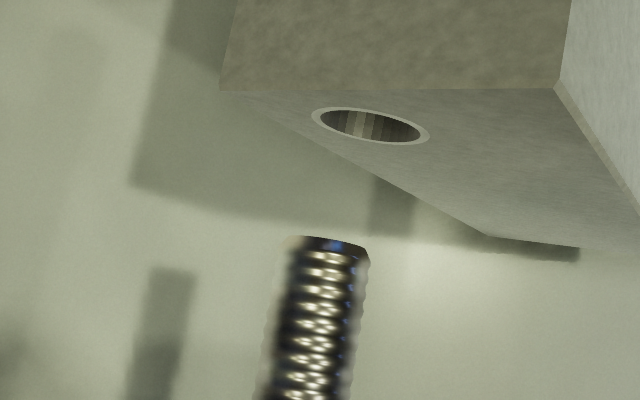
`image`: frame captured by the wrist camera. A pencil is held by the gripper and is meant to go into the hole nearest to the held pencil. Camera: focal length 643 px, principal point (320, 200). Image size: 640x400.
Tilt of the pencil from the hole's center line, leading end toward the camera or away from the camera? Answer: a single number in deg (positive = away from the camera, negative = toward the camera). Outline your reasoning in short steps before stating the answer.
Leading end at (326, 243)
10 mm back along its center line: (307, 358)
If it were straight, that would be at (303, 356)
The difference has a component of 0.7 px toward the camera
At about 1.28 px/mm, that's 0.7 / 1.28 = 0.5 mm
Its rear end leans asin(0.5 / 10) = 3° that way, so its leading end points away from the camera
So: 3

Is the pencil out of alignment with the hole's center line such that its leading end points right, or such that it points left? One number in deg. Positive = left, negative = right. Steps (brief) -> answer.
Leading end at (326, 243)
10 mm back along its center line: (307, 358)
If it were straight, that would be at (303, 356)
The difference has a component of 4.0 px right
At about 11.63 px/mm, that's 4.0 / 11.63 = 0.3 mm
Its rear end leans asin(0.3 / 10) = 2° that way, so its leading end points left
So: 2

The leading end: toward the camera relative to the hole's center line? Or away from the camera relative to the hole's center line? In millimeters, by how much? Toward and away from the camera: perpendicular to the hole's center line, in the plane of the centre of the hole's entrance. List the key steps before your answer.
Leading end at (326, 243), hole at (369, 127)
Gap along the axis ≈ 12.2 mm
Pushed straight in, it lands at (353, 112)
Its miss has a component of 11.3 px toward the camera
Scale that way ≈ 2.83 px/mm
Offset = 11.3 / 2.83 = 4.0 mm
So: toward, 4.0 mm

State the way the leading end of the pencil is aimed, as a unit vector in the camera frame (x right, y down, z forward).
[0.17, -0.97, 0.19]

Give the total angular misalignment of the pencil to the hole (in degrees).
4°
